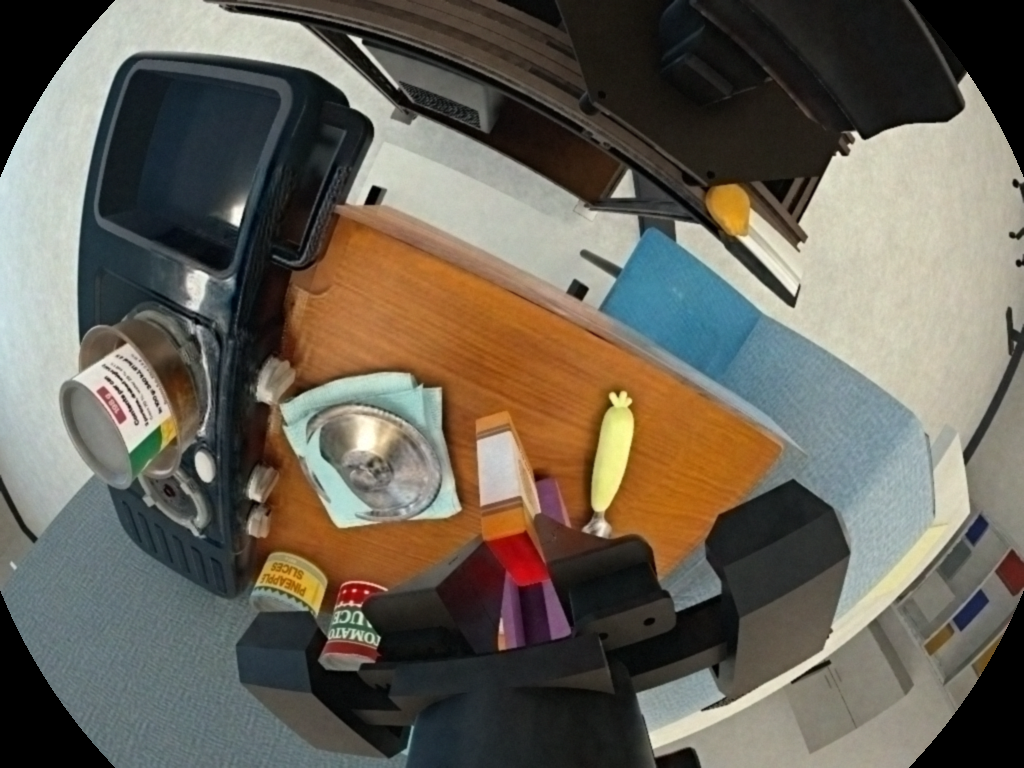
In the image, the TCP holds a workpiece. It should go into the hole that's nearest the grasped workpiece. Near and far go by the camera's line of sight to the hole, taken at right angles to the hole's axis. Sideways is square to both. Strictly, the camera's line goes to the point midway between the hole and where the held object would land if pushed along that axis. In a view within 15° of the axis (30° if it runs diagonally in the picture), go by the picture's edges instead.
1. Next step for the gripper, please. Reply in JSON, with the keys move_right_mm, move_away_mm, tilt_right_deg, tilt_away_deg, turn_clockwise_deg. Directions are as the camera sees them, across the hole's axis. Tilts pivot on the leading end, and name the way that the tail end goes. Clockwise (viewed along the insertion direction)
{"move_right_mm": -20.4, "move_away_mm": -20.2, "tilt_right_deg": 0, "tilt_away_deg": -3, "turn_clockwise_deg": 1}
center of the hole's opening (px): (526, 592)
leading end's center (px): (526, 523)
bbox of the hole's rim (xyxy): [504, 534, 553, 656]
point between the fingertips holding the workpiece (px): (521, 525)
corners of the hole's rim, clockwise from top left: (504, 541), (534, 534), (553, 650), (517, 656)
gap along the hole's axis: 32 mm
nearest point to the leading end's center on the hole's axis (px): (510, 572)
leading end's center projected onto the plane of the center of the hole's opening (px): (540, 548)
